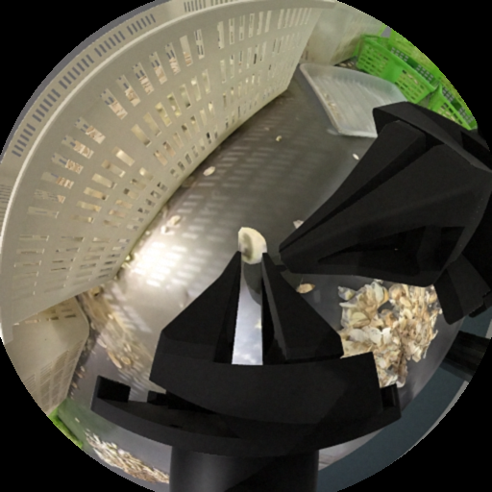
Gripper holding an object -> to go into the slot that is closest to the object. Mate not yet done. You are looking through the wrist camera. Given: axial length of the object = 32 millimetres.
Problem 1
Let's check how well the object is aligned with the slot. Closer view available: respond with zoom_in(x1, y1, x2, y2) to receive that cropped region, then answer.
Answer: zoom_in(200, 190, 320, 310)
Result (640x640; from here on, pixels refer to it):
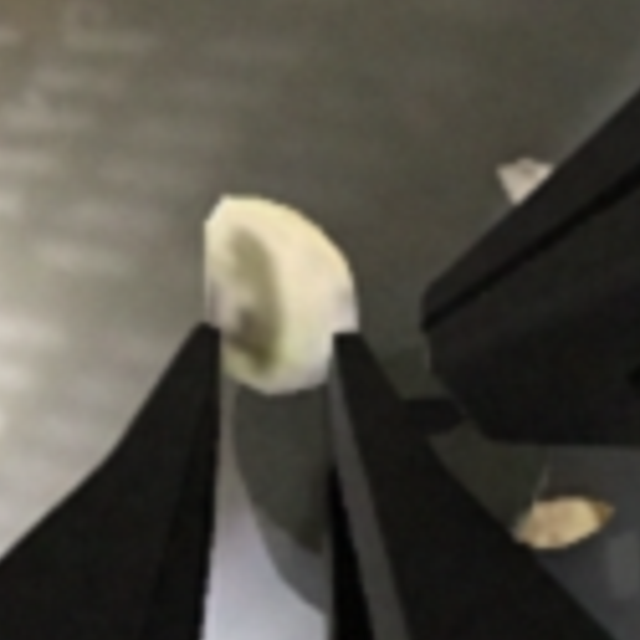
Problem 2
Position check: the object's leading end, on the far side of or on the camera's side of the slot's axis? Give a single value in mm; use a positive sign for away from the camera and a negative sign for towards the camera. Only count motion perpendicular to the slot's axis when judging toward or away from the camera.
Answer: -6.1
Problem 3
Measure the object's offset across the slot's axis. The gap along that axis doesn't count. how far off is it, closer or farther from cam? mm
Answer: closer, 6.1 mm
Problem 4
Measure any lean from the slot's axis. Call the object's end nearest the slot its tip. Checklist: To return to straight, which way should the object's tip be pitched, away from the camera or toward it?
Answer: The tip should be pitched 11° away from the camera.
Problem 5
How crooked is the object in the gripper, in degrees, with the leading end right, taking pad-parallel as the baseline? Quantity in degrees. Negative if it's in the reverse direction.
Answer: 9
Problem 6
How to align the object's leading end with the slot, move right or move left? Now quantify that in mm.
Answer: Right, 13.8 mm
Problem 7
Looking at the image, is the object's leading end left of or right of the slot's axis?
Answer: Left
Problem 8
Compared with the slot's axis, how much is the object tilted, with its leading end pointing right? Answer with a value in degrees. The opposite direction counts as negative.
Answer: 1
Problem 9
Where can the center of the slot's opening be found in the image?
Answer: [393, 418]
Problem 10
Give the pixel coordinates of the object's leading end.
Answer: [291, 389]
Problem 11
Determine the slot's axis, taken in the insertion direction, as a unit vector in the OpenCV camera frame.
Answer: [0.12, 0.55, 0.83]
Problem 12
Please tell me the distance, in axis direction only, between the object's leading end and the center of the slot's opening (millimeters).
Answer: 23.4 mm
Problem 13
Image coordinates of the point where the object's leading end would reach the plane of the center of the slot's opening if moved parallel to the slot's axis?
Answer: [304, 462]
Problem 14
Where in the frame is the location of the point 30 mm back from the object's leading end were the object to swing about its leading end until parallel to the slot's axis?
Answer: [266, 250]
